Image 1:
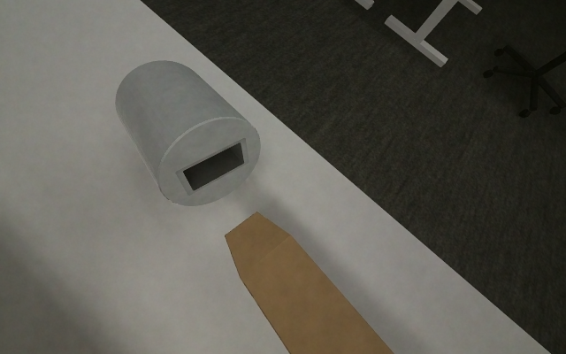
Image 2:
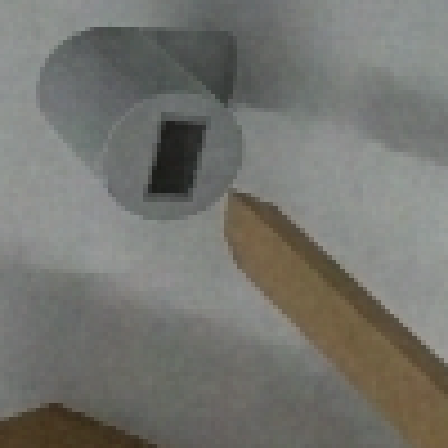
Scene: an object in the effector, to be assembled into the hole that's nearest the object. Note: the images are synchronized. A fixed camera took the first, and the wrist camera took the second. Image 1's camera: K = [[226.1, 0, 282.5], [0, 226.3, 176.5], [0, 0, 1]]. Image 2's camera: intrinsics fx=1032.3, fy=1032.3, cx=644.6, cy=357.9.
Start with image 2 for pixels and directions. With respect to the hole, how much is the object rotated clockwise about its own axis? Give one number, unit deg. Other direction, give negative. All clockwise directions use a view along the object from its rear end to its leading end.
-5
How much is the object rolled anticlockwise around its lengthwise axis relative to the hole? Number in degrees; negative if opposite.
5
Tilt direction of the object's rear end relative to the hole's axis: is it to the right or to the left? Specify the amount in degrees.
Right, 1 degree
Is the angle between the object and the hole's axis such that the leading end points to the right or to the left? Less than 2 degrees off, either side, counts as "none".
none
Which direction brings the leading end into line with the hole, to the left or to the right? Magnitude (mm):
Left, 0.3 mm
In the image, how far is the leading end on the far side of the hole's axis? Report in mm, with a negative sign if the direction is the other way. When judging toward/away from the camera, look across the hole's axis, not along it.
6.9
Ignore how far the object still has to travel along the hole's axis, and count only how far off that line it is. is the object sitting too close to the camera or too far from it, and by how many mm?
too far from the camera, 6.9 mm
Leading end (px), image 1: (241, 224)
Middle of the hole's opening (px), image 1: (216, 166)
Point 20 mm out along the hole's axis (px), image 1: (248, 205)
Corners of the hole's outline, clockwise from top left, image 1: (182, 171), (240, 141), (244, 163), (193, 191)
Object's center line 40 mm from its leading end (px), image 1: (332, 344)
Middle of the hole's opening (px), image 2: (176, 158)
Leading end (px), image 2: (229, 210)
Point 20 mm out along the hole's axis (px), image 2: (211, 193)
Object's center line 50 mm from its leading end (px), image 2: (329, 308)
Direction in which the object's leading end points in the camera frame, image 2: [-0.68, -0.54, 0.49]
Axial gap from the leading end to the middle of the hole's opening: 21.3 mm
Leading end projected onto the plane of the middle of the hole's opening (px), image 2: (193, 173)
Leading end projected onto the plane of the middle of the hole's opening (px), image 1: (209, 181)
